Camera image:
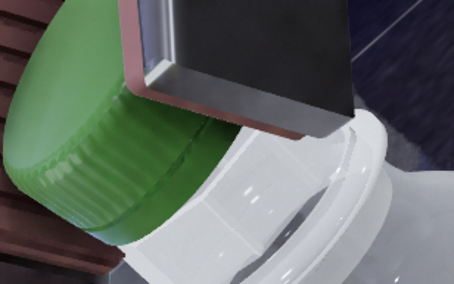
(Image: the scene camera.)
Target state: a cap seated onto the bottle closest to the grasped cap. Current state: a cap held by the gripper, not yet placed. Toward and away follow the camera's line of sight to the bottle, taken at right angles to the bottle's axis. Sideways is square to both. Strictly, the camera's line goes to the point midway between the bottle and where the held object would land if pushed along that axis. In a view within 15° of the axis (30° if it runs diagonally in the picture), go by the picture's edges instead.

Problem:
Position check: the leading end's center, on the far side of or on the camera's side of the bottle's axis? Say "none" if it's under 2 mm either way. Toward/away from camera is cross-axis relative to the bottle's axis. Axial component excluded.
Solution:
camera's side
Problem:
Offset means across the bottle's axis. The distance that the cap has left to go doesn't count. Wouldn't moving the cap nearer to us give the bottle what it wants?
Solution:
No
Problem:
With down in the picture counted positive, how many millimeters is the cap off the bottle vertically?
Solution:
-2.7 mm
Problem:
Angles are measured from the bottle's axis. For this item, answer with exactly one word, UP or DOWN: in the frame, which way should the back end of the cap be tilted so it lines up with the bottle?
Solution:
UP
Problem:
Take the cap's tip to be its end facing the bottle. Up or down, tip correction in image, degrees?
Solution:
Down 11°
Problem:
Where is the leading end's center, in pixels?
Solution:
(185,112)
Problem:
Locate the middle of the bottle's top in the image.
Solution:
(191,157)
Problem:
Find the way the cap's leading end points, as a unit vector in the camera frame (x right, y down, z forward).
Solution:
[0.76, 0.45, 0.47]
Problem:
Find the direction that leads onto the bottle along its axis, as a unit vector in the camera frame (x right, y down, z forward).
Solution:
[0.66, 0.62, 0.41]
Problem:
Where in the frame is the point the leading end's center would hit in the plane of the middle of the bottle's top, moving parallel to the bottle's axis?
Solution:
(223,149)
